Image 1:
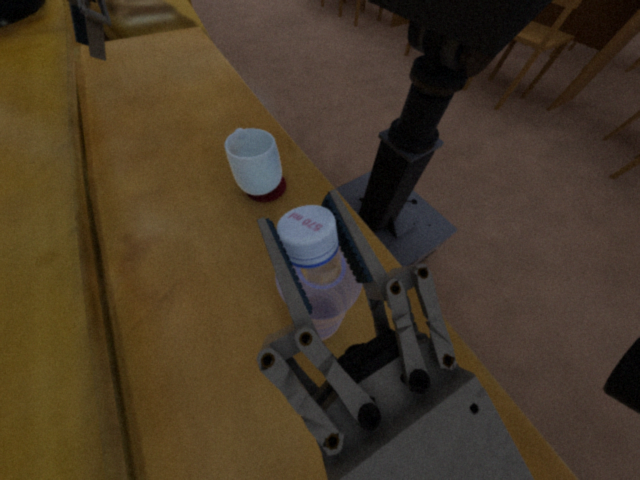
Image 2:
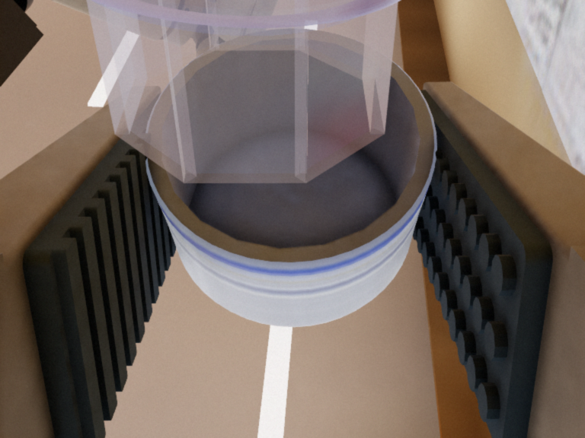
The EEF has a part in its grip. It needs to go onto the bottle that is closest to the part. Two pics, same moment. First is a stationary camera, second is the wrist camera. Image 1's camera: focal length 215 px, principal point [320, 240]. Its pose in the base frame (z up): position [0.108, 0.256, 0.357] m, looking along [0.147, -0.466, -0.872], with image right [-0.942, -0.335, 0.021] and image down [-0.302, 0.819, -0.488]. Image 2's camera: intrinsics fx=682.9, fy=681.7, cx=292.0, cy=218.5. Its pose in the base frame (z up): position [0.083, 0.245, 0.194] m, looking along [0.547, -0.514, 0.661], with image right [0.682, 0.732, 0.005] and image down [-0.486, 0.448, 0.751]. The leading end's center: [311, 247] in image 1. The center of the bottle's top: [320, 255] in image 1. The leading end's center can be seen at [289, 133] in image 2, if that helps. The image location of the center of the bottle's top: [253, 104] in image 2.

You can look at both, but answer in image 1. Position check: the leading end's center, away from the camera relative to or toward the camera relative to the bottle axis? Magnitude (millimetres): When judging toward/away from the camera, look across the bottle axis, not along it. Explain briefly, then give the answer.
Image 1: leading end at [311, 247], bottle at [320, 255]
Image 2: leading end at [289, 133], bottle at [253, 104]
Let g be the gap along the axis, d the offset away from image 1's camera, and s the offset to the right in image 1
s ≈ -5.5 mm
In image 1 it looks 5.0 mm out along the axis: 0.42 g + 0.9 d + 0.04 s = 5.0
In image 2 it looks 3.5 mm out along the axis: 0.85 g - 0.48 d + 0.21 s = 3.5
Solving: g = 6.9 mm, d = 2.6 mm
Final answer: away, 2.6 mm
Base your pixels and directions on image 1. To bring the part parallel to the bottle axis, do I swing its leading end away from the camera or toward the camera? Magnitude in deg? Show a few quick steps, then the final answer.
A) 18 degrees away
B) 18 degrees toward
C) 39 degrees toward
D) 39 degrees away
If it were straight, the part would be seen about 27° from end-on
It's seen about 45° from end-on
Its rear end leans 45 - 27 = 18° away from the camera, so its leading end points toward the camera
Final answer: A
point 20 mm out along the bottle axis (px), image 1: [320, 240]
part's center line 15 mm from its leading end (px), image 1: [307, 229]
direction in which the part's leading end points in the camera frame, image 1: [0.15, 0.71, 0.69]
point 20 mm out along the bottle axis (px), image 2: [260, 244]
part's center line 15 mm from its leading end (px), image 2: [292, 200]
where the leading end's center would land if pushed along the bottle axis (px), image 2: [289, 80]
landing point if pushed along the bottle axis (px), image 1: [311, 252]
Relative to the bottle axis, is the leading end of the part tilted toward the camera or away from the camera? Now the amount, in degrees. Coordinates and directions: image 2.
toward, 19 degrees
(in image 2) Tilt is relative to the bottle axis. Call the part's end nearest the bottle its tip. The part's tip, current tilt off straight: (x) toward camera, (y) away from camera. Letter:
x
